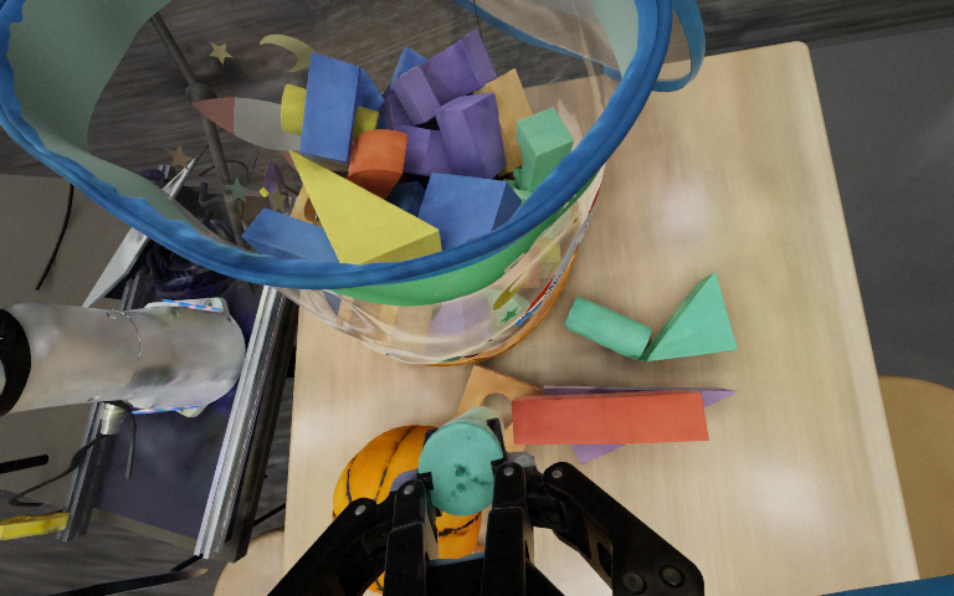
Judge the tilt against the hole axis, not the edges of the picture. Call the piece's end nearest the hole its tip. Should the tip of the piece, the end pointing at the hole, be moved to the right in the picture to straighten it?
Yes
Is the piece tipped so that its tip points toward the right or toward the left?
Its tip points toward the left.
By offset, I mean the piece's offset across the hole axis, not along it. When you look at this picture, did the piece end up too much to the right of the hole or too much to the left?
left
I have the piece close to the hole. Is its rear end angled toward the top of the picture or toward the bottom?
Top
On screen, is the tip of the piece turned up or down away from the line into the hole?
down
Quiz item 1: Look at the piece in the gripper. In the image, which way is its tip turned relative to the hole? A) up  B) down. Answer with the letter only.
B
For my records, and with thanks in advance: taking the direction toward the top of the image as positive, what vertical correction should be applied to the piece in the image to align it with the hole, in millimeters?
+5 mm
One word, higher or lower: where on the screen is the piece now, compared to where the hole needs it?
lower
